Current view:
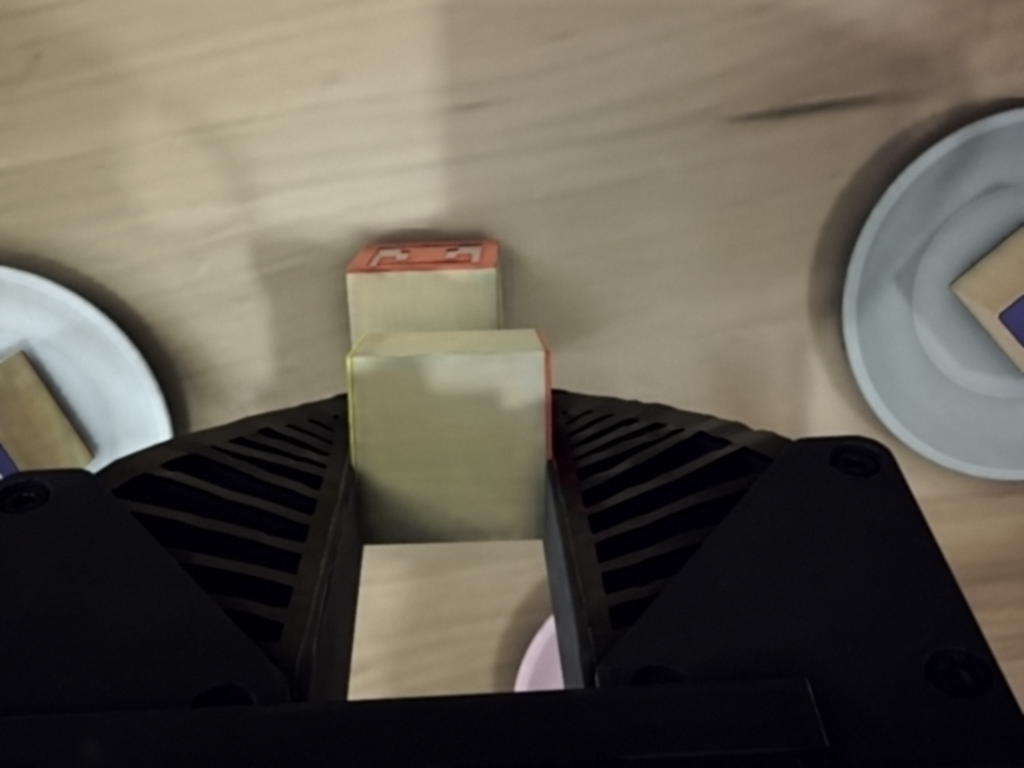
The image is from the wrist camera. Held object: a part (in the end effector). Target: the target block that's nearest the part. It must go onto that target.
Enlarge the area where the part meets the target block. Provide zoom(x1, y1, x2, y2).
zoom(270, 190, 680, 600)
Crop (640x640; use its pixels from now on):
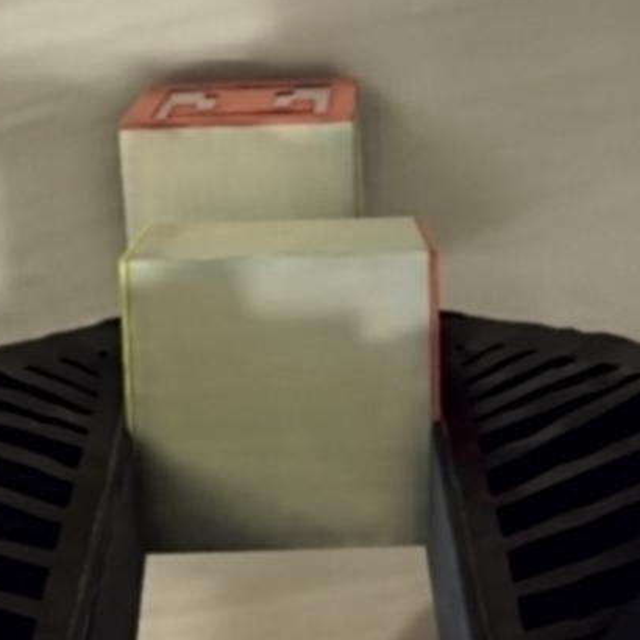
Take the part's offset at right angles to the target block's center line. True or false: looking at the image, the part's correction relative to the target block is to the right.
False
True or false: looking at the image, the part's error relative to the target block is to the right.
True
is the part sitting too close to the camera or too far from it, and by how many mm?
too far from the camera, 3.2 mm
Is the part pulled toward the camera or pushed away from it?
pushed
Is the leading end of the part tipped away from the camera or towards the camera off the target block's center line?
away
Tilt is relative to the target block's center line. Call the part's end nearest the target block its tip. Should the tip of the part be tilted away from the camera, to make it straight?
No
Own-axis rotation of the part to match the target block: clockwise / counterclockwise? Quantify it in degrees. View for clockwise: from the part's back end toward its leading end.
counterclockwise, 1°
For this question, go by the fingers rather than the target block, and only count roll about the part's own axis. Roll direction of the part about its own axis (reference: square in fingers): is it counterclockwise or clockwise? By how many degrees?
clockwise, 1°
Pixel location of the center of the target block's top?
[242, 238]
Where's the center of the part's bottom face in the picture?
[288, 350]
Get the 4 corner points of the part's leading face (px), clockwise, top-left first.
[146, 224], [420, 216], [425, 472], [157, 480]
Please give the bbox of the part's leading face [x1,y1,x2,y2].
[146, 216, 425, 480]
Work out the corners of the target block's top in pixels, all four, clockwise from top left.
[116, 123], [353, 114], [364, 350], [135, 358]
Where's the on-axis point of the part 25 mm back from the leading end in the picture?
[284, 396]
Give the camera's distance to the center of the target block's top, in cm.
23.5 cm
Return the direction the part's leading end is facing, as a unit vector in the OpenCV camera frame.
[-0.03, -0.16, 0.99]
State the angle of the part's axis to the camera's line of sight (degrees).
11°
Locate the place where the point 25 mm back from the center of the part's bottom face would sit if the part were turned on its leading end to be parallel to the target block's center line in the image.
[272, 426]
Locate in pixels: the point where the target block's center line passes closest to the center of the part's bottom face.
[220, 303]
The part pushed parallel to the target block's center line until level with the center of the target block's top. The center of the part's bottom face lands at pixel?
[301, 280]
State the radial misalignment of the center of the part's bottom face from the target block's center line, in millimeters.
9.1 mm
